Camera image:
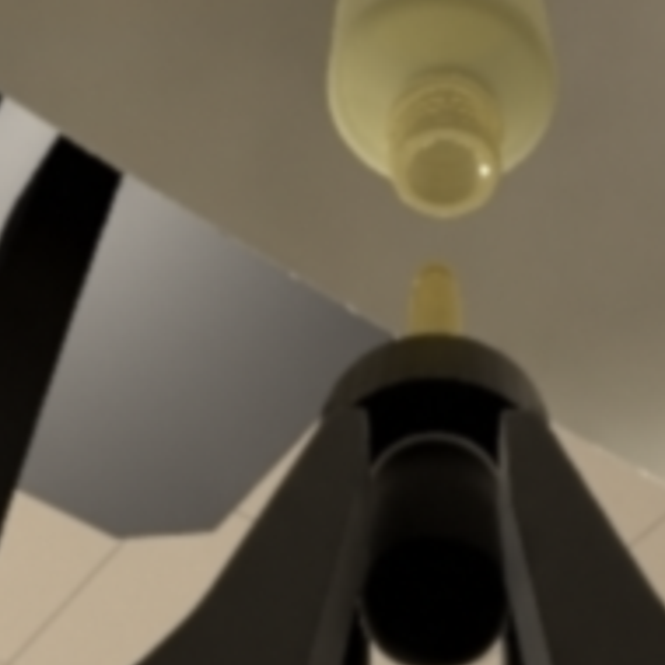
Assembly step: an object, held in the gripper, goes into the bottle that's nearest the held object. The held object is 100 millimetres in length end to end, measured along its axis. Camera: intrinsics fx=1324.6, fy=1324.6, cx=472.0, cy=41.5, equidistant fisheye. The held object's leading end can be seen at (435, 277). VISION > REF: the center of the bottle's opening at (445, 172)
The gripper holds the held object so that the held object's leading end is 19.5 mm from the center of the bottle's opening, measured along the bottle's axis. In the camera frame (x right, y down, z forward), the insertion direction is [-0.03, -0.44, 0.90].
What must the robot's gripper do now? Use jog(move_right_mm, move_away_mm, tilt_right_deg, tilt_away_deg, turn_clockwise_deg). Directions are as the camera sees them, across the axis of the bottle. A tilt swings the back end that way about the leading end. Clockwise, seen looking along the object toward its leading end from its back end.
jog(1.8, -5.6, 0, 21, 0)
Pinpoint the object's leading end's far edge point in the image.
(435, 295)
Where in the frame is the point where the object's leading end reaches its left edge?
(416, 277)
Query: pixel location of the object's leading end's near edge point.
(435, 258)
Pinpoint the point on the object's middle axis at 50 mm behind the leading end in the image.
(434, 400)
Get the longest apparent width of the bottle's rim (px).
72 px
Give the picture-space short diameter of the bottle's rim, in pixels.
61 px
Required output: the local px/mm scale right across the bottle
6.5
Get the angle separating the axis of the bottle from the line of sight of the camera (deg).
32 degrees
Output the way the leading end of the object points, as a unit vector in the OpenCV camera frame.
[-0.03, -0.10, 1.00]
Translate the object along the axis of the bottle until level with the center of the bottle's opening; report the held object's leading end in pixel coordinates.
(434, 203)
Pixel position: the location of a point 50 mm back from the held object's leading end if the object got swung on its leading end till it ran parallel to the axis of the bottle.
(439, 532)
